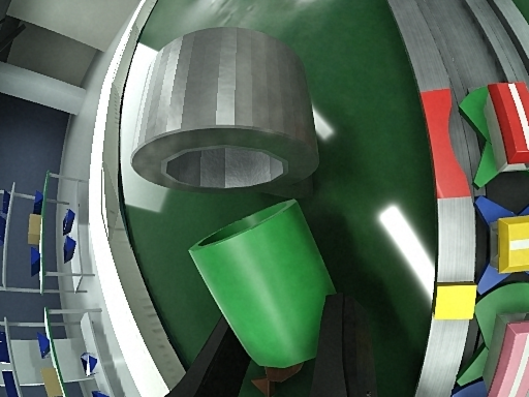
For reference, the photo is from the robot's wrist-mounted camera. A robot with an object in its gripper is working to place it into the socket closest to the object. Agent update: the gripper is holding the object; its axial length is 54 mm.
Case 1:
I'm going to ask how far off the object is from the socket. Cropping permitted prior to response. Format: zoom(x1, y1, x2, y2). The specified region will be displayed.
zoom(80, 67, 410, 397)
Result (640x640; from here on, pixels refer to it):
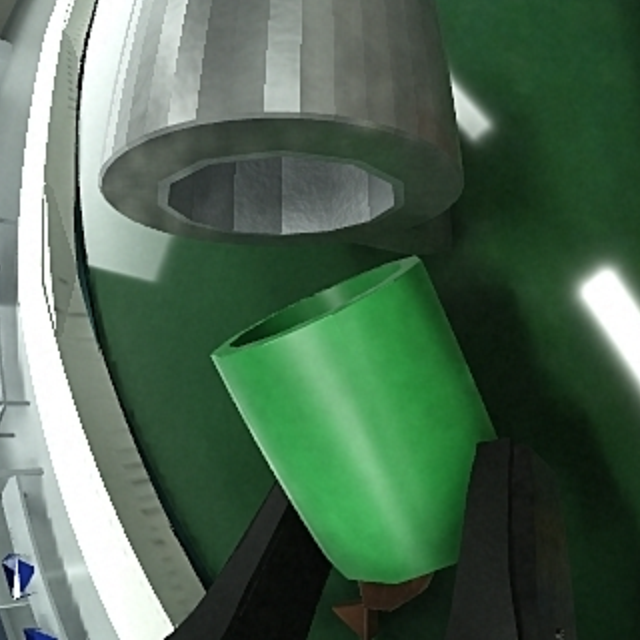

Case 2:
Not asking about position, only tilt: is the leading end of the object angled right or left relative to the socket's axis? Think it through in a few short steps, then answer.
Leading end at (314, 304)
50 mm back along its center line: (411, 498)
If it were straight, that would be at (325, 542)
The difference has a component of 93.8 px right
At about 4.6 px/mm, that's 93.8 / 4.6 = 20.4 mm
Its back end leans asin(20.4 / 50) = 24° that way, so its leading end points left
Answer: Left

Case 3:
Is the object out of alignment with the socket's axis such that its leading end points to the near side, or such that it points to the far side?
Near side
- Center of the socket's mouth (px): (280, 204)
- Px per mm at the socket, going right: 4.8
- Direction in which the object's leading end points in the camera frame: [-0.42, -0.91, -0.05]
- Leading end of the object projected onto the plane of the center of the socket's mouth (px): (312, 206)
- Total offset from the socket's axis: 7.0 mm
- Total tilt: 27 deg
